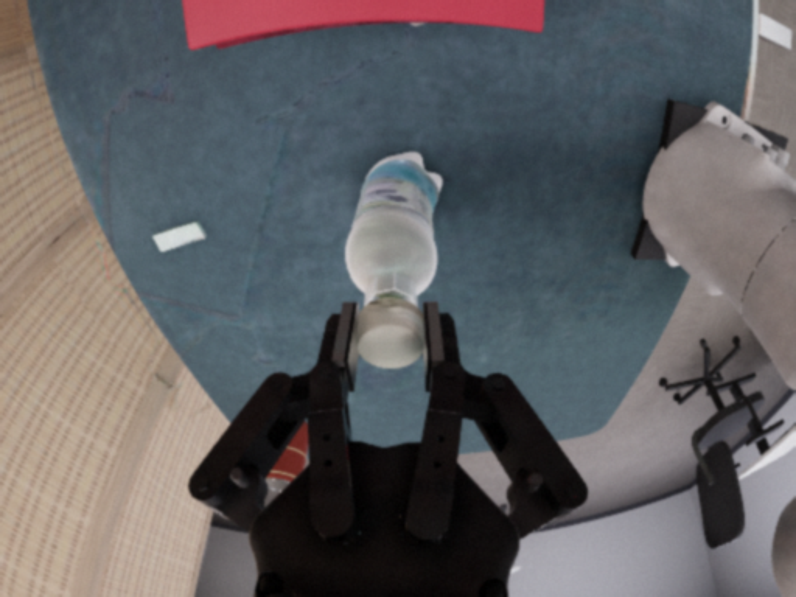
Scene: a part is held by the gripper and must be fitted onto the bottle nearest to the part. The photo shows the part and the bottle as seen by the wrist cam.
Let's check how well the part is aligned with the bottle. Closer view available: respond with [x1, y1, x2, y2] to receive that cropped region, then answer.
[320, 230, 480, 390]
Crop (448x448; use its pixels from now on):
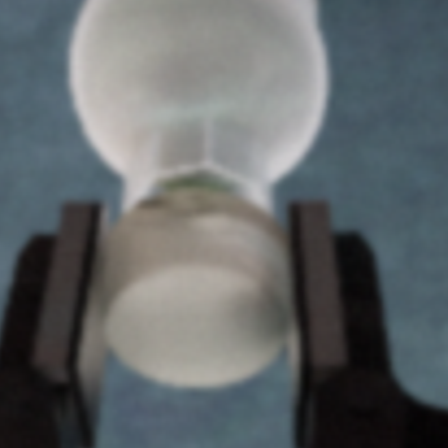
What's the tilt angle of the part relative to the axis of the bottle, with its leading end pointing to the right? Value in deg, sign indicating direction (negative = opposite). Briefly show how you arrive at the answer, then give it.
Leading end at [198, 257]
10 mm back along its center line: [196, 300]
If it were straight, that would be at [196, 300]
The difference has a component of 0.5 px to the left
At about 6.09 px/mm, that's 0.5 / 6.09 = 0.1 mm
Its tail end leans asin(0.1 / 10) = 1° that way, so its leading end points to the right
Answer: 1
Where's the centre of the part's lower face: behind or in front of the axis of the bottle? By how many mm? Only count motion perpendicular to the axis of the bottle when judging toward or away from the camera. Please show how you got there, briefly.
Leading end at [198, 257], bottle at [199, 218]
Gap along the axis ≈ 7.6 mm
Pushed straight on, it lands at [199, 226]
Its miss has a component of 8.0 px away from the viewer
Scale that way ≈ 4.16 px/mm
Offset = 8.0 / 4.16 = 1.9 mm
Answer: 1.9 mm behind
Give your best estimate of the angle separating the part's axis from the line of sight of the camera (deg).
45
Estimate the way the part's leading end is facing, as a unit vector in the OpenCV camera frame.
[0.02, -0.66, 0.75]
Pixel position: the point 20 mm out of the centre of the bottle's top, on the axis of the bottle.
[195, 302]
